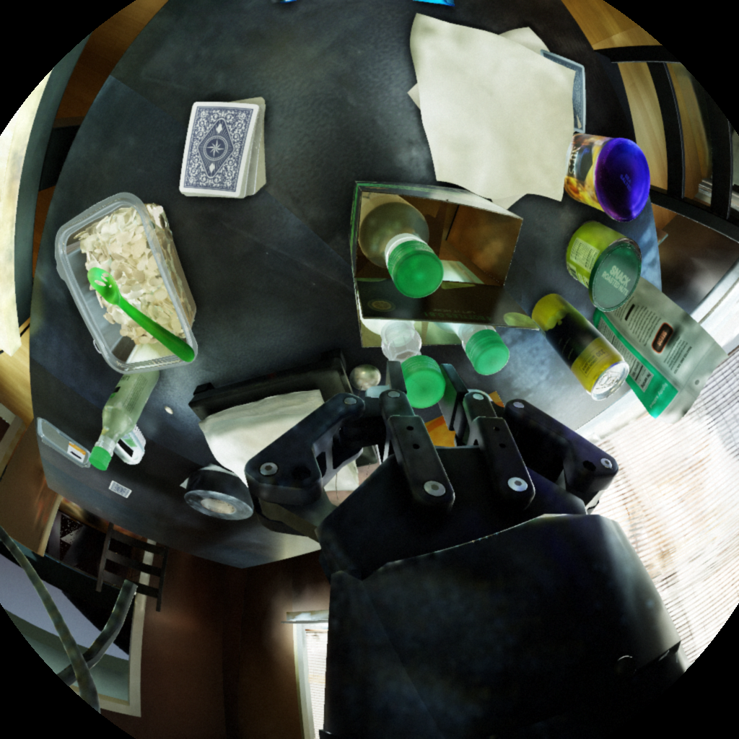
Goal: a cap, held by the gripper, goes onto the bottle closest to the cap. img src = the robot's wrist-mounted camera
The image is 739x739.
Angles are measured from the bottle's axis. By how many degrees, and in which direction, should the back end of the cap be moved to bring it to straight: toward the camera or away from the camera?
16°, away from the camera
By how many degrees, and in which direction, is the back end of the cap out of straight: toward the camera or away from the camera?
16°, toward the camera
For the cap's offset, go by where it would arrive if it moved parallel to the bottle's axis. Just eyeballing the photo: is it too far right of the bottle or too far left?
It's too far right.
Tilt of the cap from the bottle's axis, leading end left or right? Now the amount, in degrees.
0°
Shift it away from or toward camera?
Toward
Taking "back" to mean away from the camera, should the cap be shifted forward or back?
forward
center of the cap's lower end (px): (418, 374)
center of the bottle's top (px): (407, 362)
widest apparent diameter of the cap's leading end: 43 px
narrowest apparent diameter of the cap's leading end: 38 px
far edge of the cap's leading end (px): (423, 391)
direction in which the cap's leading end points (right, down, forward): [-0.01, -0.44, 0.90]
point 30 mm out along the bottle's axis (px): (418, 400)
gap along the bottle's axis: 5.9 mm
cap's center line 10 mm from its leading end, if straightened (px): (422, 386)
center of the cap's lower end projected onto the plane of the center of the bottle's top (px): (415, 367)
